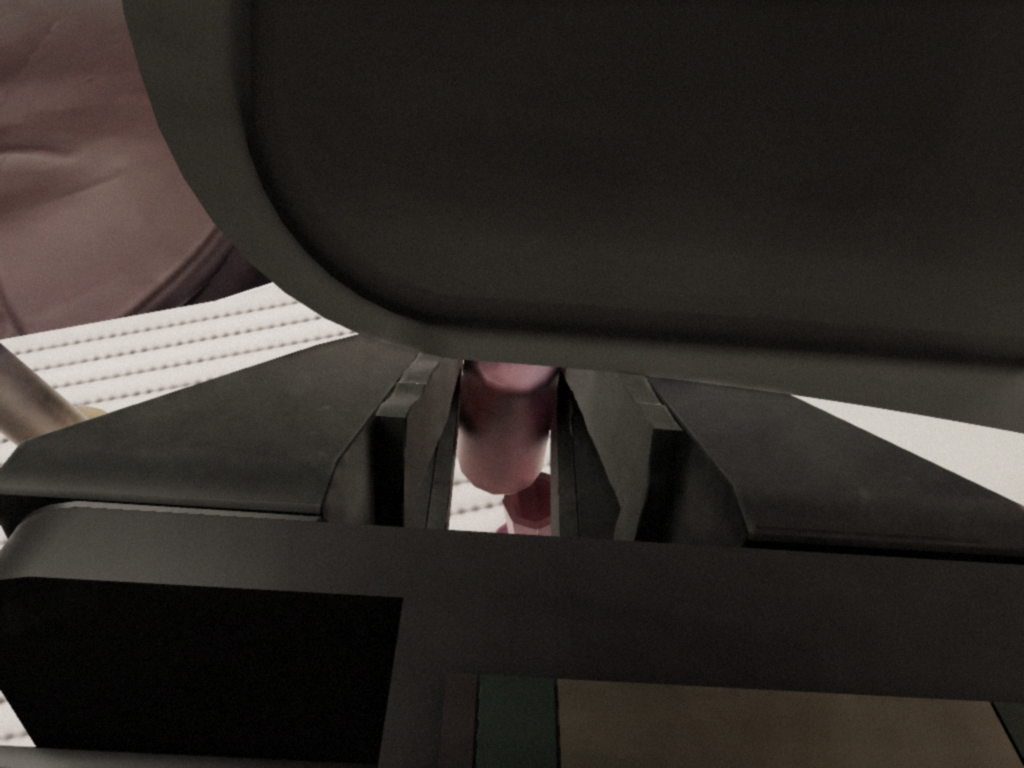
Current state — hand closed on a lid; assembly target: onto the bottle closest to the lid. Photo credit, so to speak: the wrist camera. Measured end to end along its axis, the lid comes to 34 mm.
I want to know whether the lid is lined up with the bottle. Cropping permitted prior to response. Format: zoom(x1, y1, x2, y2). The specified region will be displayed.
zoom(380, 270, 680, 570)
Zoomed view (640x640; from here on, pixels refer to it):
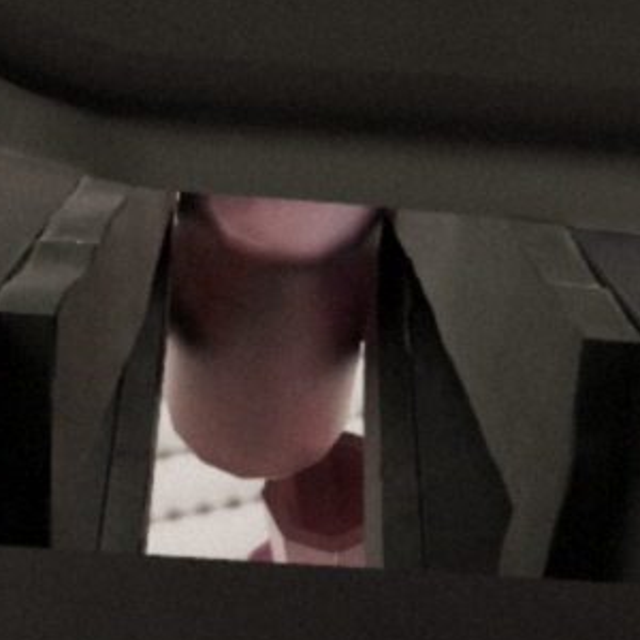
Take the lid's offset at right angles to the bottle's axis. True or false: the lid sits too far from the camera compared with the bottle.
True
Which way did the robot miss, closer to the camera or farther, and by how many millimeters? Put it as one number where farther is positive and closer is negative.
+4.9 mm
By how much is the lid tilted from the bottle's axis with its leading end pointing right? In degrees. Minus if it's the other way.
-8
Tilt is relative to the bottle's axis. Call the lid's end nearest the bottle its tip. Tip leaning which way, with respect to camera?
Away from the camera.
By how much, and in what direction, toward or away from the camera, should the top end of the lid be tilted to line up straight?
2° away from the camera
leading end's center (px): [257, 395]
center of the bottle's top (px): [330, 488]
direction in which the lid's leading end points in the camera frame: [-0.07, 0.54, 0.84]
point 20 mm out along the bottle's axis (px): [318, 378]
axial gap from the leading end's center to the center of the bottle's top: 9.7 mm
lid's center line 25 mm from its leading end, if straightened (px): [226, 229]
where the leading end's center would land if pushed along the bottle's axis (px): [266, 447]
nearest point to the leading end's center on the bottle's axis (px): [325, 438]
